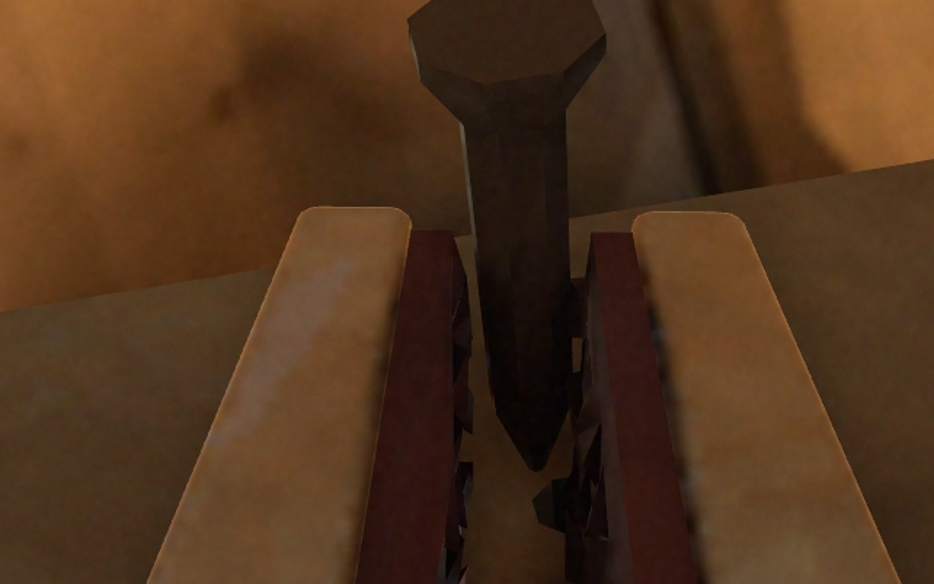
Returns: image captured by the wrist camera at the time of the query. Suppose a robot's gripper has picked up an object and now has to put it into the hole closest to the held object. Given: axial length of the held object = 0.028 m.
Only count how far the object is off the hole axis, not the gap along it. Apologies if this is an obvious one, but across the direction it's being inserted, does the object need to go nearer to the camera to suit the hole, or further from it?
further
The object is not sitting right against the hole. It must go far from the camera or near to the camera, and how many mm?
Far from the camera, by 1 mm.
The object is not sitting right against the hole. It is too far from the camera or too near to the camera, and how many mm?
Too near to the camera, by 1 mm.
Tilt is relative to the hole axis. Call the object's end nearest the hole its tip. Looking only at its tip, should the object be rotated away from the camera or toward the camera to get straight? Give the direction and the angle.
Toward the camera, 10°
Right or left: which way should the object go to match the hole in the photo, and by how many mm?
Right, 2 mm
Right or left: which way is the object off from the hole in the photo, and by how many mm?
Left, 2 mm
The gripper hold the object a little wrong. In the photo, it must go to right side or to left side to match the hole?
Right side
